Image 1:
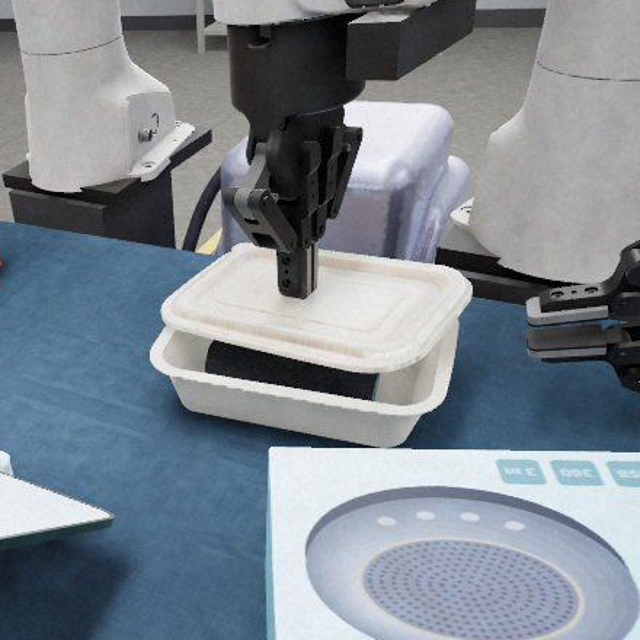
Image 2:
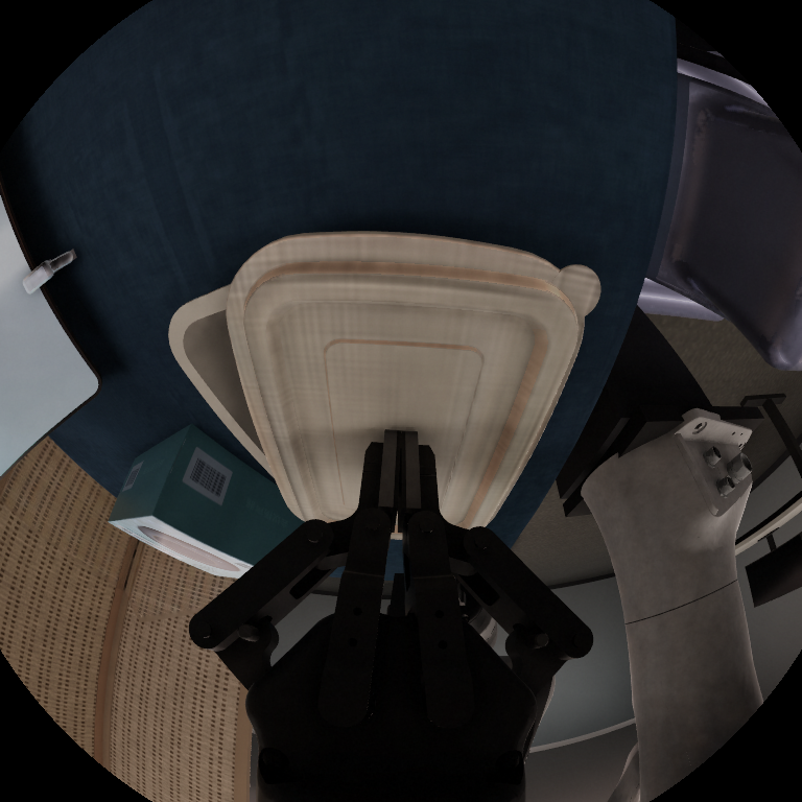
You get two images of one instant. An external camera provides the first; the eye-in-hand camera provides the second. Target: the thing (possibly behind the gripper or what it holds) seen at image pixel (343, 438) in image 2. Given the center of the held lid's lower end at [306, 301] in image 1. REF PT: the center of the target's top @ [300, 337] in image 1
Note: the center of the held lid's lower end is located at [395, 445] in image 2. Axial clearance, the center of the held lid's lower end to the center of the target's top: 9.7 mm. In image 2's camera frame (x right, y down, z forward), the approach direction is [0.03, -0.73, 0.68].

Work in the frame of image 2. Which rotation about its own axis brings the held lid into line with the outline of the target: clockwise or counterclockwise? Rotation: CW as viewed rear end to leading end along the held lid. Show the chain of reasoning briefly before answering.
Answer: Across its leading end, its midline runs from [261, 434] to [529, 451]
Matched to the target, that would run from [273, 457] to [537, 427]
So it's rolled about 15° clockwise
Answer: Counterclockwise

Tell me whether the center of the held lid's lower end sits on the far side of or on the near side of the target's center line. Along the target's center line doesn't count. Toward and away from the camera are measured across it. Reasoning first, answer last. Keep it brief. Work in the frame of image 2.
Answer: Image 2: leading end at [395, 445], target at [343, 438]
Image 1: leading end at [306, 301], target at [300, 337]
Let g be the gap along the axis, d the offset away from image 2's camera, and s the offset to the right in image 2
s ≈ 25.4 mm
In image 2 it looks -1.0 mm out along the axis: 0.82 g + 0.57 d - 0.05 s = -1.0
In image 1 it looks 23.9 mm out along the axis: 0.83 g - 0.3 d + 0.47 s = 23.9
Solving: g = 9.6 mm, d = -13.3 mm
Answer: Near side

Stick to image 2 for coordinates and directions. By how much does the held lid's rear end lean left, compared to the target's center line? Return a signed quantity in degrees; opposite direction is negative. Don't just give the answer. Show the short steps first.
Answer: Leading end at [395, 445]
10 mm back along its center line: [394, 463]
If it were straight, that would be at [394, 464]
The difference has a component of 0.3 px left
At about 2.27 px/mm, that's 0.3 / 2.27 = 0.1 mm
Its rear end leans asin(0.1 / 10) = 1° that way, so its leading end points right
Answer: 1

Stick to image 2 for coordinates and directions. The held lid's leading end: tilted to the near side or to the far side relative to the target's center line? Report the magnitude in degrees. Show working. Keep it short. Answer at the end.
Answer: Leading end at [395, 445]
10 mm back along its center line: [394, 463]
If it were straight, that would be at [394, 464]
The difference has a component of 1.1 px to the near side
At about 1.21 px/mm, that's 1.1 / 1.21 = 0.9 mm
Its rear end leans asin(0.9 / 10) = 5° that way, so its leading end points to the far side
Answer: Far side, 5°
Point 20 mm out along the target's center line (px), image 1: [302, 311]
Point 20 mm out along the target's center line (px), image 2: [337, 472]
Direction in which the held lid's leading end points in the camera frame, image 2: [0.03, -0.66, 0.75]
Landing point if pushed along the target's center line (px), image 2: [396, 429]
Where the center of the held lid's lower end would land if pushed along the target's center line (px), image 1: [305, 313]

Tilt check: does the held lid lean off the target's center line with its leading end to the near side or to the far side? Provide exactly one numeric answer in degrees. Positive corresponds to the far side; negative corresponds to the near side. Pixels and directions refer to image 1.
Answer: -2

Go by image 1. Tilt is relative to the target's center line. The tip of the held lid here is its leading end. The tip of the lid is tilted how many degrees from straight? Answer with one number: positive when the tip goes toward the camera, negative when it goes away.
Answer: +2°

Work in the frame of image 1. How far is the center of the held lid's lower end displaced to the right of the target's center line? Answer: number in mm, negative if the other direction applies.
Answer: 2.4

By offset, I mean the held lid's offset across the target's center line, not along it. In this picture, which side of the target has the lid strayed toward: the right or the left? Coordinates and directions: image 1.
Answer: It has strayed toward the right.
